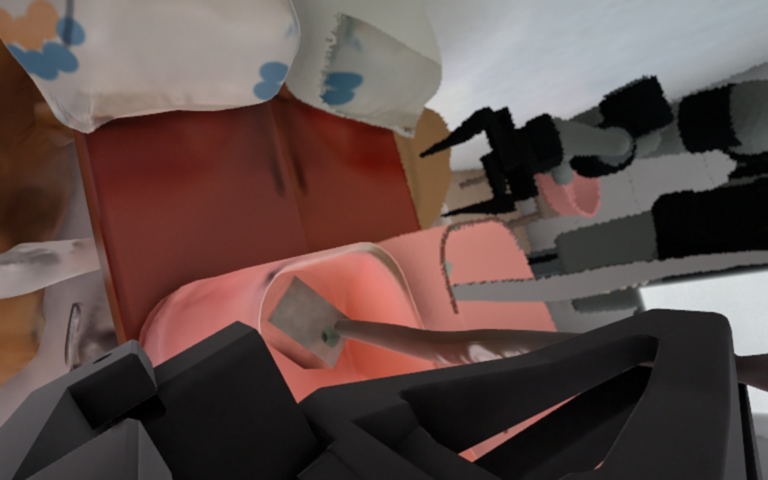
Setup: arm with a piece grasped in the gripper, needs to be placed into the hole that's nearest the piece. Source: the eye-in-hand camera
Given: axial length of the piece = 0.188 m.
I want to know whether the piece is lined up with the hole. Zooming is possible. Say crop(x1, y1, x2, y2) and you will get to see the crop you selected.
crop(310, 280, 410, 380)
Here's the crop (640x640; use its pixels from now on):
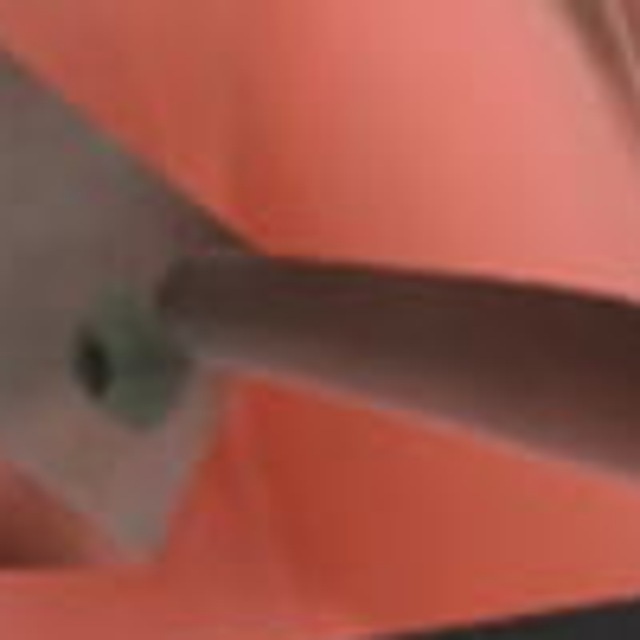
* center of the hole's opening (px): (133, 358)
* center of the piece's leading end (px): (203, 304)
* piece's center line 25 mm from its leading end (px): (369, 335)
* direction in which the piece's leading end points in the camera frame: [-0.52, 0.09, 0.85]
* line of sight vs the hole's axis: 34°
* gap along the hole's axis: 6.9 mm
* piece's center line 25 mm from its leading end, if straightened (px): (416, 274)
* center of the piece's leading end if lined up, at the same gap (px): (185, 352)
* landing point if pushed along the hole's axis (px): (150, 311)
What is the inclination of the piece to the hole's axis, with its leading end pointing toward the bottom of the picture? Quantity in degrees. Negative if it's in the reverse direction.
-8
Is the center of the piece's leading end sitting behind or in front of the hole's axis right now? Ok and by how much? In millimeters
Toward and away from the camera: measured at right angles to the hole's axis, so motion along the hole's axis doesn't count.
2.0 mm behind
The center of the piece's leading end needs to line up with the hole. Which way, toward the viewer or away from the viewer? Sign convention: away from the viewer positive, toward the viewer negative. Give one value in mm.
-2.0
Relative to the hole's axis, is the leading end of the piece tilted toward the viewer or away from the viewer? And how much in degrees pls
10° away
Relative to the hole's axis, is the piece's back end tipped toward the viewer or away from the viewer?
toward
